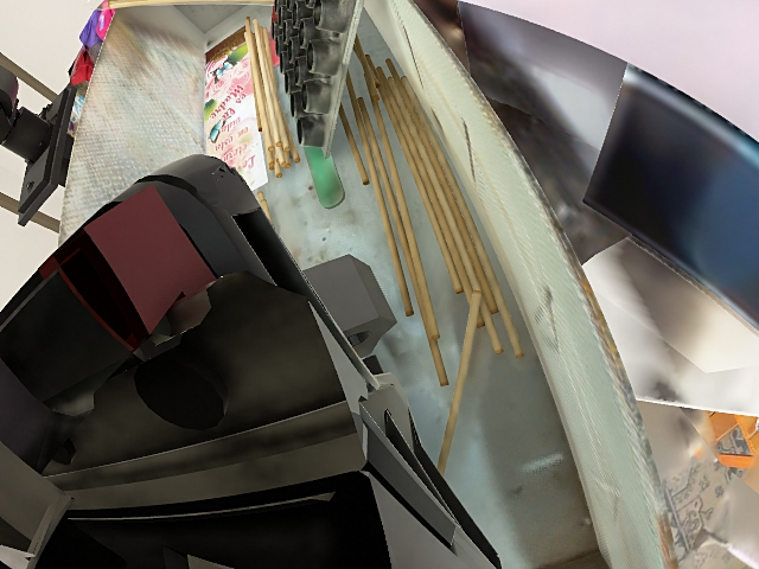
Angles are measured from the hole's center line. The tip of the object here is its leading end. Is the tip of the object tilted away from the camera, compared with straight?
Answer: No
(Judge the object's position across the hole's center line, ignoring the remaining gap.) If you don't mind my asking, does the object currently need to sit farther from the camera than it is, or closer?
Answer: closer
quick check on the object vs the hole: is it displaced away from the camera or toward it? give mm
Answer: away from the camera, 9 mm
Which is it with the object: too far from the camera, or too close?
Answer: Too far from the camera, 9 mm.
